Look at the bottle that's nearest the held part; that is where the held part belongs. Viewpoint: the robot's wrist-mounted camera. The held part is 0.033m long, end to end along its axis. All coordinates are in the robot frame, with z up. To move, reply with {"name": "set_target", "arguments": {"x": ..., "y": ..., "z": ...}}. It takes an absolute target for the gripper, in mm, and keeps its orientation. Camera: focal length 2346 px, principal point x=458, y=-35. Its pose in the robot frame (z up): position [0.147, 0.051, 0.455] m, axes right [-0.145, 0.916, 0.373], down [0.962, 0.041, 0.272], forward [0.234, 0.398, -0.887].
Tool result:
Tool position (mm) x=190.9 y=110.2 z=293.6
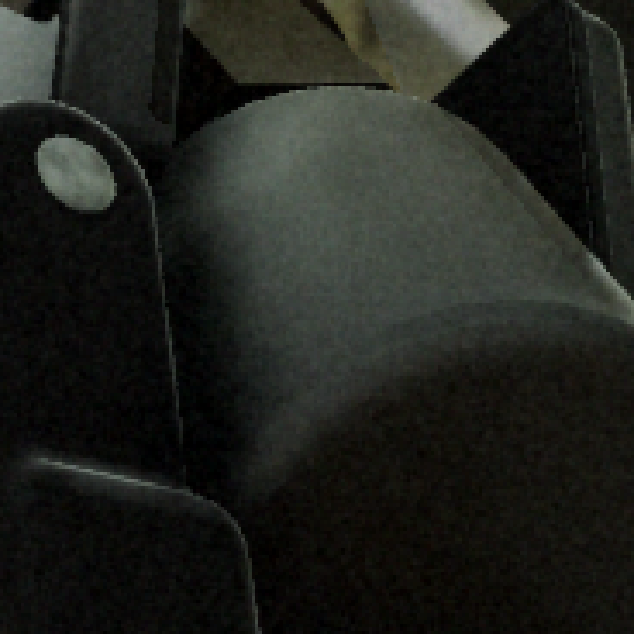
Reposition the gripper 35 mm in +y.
{"name": "set_target", "arguments": {"x": 190.9, "y": 145.2, "z": 293.6}}

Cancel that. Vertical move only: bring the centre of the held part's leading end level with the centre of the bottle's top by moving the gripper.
{"name": "set_target", "arguments": {"x": 190.9, "y": 110.2, "z": 291.7}}
